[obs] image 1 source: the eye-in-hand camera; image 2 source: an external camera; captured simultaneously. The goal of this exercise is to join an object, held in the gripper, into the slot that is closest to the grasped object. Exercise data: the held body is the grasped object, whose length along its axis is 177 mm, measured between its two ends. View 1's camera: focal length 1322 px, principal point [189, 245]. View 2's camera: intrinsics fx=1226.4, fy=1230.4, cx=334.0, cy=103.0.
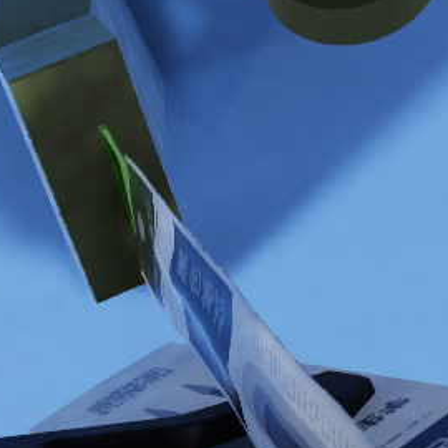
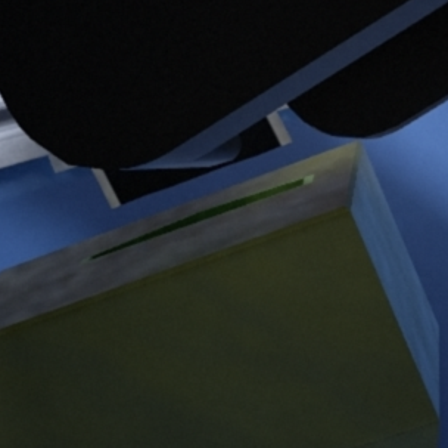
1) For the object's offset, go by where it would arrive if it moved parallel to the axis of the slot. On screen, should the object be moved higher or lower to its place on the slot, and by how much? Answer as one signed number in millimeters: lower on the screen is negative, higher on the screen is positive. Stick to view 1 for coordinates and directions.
+3 mm

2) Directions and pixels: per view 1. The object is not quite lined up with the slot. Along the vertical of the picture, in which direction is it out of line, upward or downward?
Downward

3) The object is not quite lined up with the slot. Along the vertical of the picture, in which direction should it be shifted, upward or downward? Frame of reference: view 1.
Upward

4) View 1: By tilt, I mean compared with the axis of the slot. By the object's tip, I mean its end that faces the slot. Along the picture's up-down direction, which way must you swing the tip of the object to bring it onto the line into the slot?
Upward

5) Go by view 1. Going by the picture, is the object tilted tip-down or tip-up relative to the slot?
tip-down

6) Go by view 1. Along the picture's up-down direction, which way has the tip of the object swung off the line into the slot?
Downward
